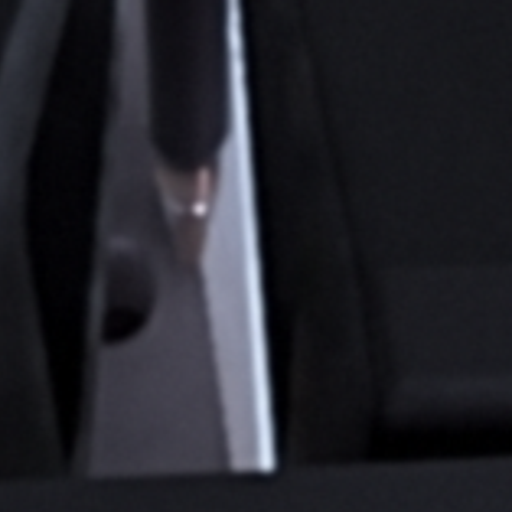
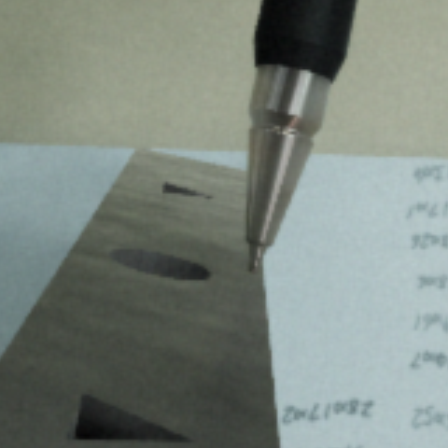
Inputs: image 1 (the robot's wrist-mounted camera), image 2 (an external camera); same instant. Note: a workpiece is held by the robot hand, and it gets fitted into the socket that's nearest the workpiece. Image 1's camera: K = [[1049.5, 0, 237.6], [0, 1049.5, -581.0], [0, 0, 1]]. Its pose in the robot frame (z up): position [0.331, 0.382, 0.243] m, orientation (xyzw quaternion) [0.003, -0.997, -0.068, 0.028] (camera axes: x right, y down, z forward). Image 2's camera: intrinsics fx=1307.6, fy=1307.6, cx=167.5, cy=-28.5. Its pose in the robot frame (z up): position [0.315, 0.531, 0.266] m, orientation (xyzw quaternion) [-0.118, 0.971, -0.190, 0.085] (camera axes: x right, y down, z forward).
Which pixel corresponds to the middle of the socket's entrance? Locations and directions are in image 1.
[114, 289]

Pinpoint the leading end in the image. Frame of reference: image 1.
[191, 275]

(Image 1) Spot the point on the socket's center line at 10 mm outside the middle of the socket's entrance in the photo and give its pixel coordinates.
[111, 249]

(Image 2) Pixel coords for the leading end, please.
[252, 273]

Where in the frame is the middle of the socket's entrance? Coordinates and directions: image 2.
[160, 264]

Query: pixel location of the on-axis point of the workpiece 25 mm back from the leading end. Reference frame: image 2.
[299, 49]

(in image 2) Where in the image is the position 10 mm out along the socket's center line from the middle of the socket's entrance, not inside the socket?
[179, 173]

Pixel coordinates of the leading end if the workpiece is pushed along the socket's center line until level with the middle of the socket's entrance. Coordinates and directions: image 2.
[249, 285]

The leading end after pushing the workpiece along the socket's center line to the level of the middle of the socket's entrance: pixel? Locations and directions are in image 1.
[191, 280]

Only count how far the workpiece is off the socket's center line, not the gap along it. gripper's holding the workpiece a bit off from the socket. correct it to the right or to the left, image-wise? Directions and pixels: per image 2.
to the left

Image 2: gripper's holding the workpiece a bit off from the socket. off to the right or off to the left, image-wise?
to the right

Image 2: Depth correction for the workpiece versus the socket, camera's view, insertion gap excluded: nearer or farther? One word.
farther

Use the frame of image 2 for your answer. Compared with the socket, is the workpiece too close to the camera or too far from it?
Too close

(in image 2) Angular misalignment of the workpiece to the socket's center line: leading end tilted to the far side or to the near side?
near side

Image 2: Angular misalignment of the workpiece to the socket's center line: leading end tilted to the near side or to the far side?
near side
